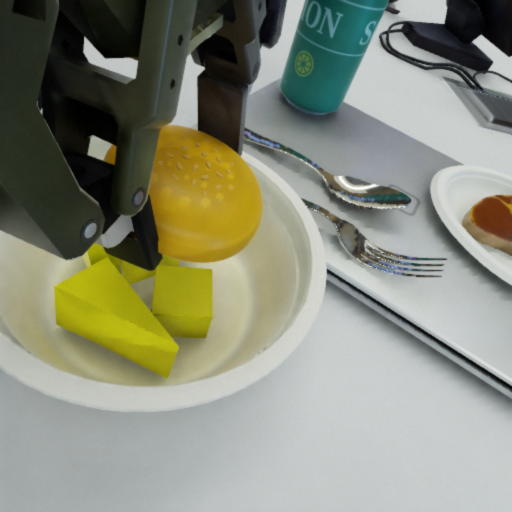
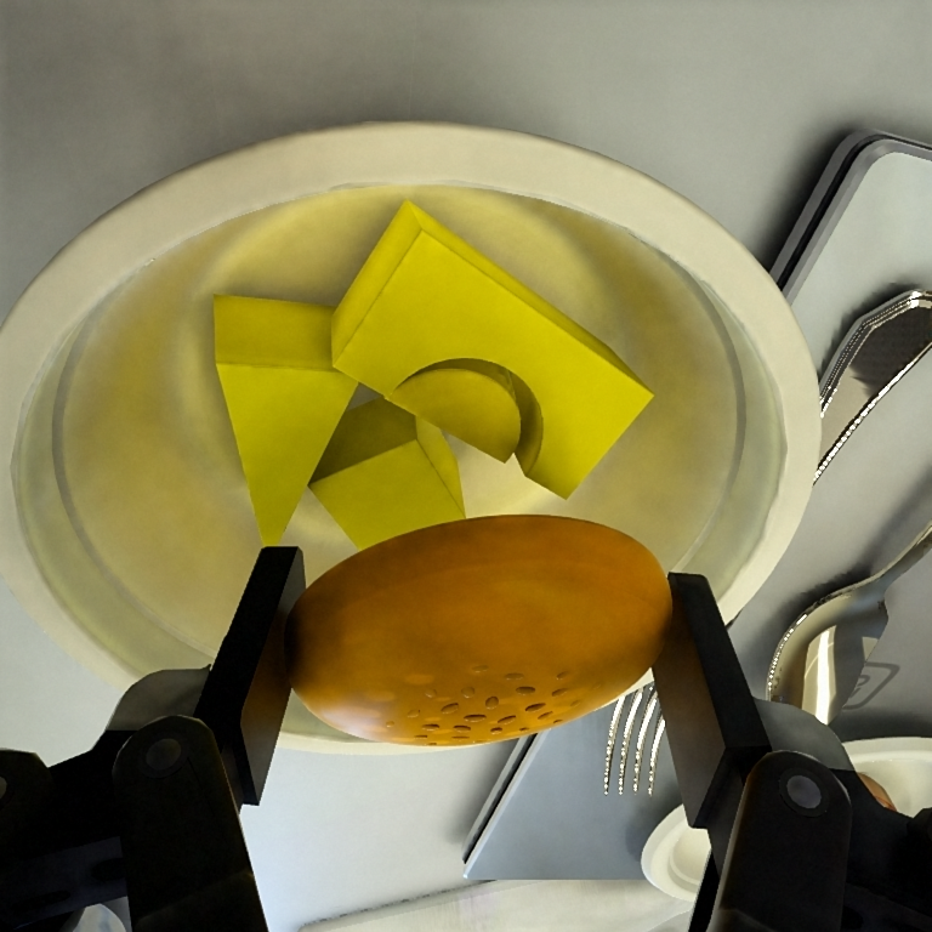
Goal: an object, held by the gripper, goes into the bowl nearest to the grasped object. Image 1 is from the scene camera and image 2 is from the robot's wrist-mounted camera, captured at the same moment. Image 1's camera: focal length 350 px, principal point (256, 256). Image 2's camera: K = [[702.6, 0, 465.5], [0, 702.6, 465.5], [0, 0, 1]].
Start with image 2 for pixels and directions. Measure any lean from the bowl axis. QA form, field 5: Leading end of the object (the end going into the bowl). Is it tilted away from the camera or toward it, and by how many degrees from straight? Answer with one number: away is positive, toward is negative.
-11°
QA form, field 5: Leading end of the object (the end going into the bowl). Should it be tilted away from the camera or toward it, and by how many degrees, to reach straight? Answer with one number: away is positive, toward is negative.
11°
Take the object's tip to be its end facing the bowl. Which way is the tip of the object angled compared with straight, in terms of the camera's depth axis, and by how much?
Toward the camera, 11°
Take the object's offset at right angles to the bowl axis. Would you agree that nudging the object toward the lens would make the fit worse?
No
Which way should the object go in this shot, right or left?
It should go left.
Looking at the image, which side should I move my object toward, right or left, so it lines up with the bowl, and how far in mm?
Left, 9.1 mm
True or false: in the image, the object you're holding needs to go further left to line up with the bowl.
True
